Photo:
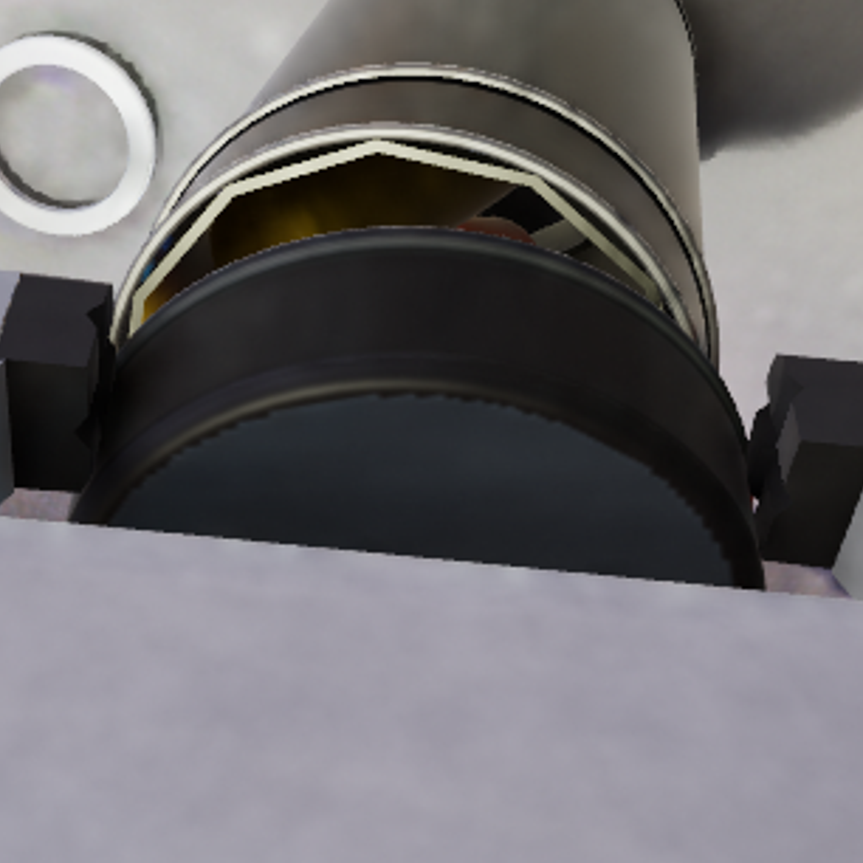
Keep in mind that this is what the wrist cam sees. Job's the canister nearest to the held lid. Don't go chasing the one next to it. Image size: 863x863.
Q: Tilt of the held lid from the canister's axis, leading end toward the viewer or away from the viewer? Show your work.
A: Leading end at (413, 507)
10 mm back along its center line: (411, 564)
If it were straight, that would be at (402, 546)
The difference has a component of 15.6 px away from the viewer
At about 7.23 px/mm, that's 15.6 / 7.23 = 2.2 mm
Its back end leans asin(2.2 / 10) = 13° that way, so its leading end points toward the viewer
Answer: toward
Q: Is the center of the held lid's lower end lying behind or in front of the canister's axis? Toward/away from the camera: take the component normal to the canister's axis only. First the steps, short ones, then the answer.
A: Leading end at (413, 507), canister at (399, 429)
Gap along the axis ≈ 12.8 mm
Pushed straight on, it lands at (426, 461)
Its miss has a component of 22.2 px away from the viewer
Scale that way ≈ 6.88 px/mm
Offset = 22.2 / 6.88 = 3.2 mm
Answer: behind
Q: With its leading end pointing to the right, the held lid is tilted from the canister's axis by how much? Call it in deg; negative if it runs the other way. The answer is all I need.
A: -10
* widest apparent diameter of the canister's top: 621 px
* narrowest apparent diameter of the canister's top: 552 px
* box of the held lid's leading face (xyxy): [78, 224, 749, 724]
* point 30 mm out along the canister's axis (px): (363, 543)
